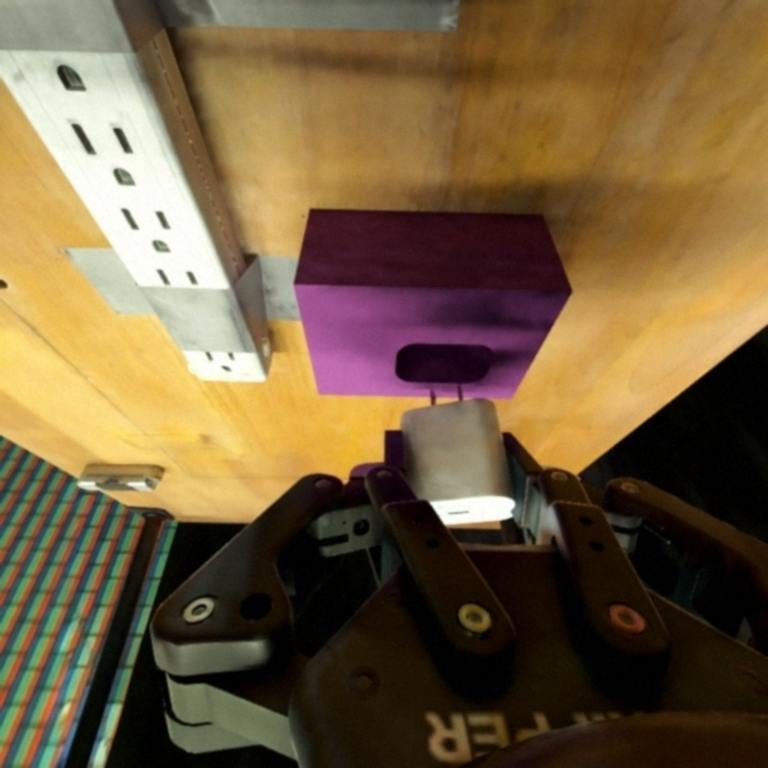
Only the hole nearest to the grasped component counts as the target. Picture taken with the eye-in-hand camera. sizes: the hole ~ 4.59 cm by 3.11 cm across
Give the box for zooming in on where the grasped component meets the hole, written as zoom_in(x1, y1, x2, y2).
zoom_in(320, 300, 570, 550)
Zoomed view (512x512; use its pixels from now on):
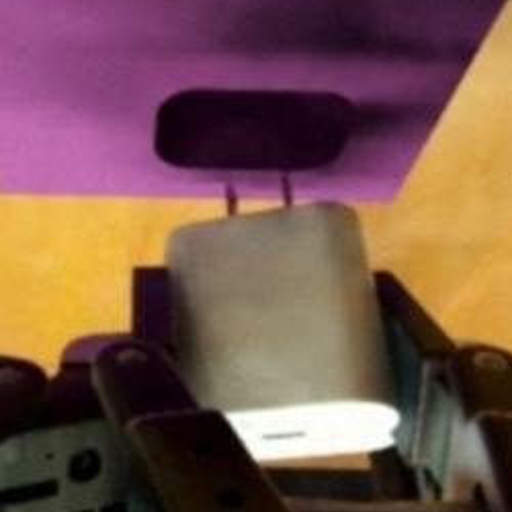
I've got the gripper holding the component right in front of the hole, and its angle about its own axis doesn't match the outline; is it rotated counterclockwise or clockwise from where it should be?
It's rotated 20° counterclockwise from where it should be.
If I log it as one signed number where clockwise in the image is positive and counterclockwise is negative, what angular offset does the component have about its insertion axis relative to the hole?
-20°
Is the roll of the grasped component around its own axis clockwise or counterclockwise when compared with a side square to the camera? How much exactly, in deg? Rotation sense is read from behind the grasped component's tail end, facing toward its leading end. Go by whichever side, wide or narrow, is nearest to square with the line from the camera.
8 degrees counterclockwise
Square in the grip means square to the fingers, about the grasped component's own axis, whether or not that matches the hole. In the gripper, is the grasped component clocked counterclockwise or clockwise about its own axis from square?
Counterclockwise
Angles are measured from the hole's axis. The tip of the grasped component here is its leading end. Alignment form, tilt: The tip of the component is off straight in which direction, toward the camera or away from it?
The tip is off straight by 2° away from the camera.
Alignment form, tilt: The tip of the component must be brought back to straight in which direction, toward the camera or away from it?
The tip must be brought back 2° toward the camera.
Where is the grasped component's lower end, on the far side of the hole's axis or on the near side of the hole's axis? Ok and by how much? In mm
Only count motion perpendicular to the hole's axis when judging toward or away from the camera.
3.2 mm to the far side
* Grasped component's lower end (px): (258, 183)
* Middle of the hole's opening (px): (252, 133)
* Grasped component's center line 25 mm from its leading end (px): (267, 280)
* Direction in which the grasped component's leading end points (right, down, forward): [0.02, -0.81, 0.59]
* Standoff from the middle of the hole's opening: 12.2 mm
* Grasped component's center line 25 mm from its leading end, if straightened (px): (267, 282)
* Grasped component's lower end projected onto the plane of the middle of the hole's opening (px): (254, 140)
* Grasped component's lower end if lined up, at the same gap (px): (256, 176)
